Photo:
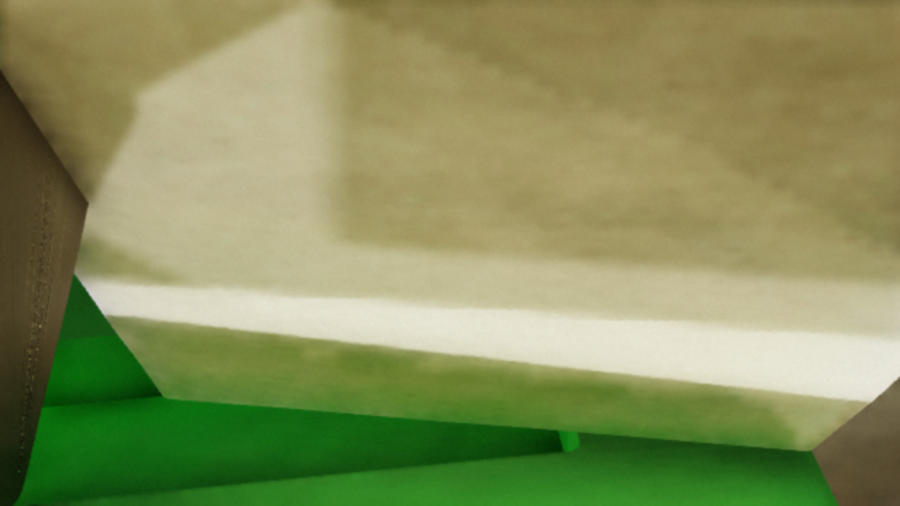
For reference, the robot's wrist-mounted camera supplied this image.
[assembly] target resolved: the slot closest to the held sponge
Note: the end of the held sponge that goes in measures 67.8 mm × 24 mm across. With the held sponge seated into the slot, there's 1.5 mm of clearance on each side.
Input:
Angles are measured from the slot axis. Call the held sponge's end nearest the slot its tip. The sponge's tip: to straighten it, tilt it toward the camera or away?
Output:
Toward, by 27°.

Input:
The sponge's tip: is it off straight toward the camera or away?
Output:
Away, by 27°.

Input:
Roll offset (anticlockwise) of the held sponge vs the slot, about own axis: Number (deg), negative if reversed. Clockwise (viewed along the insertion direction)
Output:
-10

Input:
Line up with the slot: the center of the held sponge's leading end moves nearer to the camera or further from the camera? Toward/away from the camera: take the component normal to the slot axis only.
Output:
Further

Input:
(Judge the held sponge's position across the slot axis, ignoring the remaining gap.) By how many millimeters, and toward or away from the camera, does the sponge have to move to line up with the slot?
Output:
6.4 mm away from the camera.

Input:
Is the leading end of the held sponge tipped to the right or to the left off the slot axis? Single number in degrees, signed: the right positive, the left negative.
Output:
+1

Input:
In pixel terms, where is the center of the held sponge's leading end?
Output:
(492, 322)

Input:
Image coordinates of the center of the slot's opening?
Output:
(265, 394)

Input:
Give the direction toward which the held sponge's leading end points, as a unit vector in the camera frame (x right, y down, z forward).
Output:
[0.00, 0.45, 0.90]

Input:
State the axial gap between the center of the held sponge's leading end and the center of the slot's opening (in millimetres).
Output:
12.2 mm

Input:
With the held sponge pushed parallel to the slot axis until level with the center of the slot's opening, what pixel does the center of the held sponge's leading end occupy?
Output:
(495, 401)
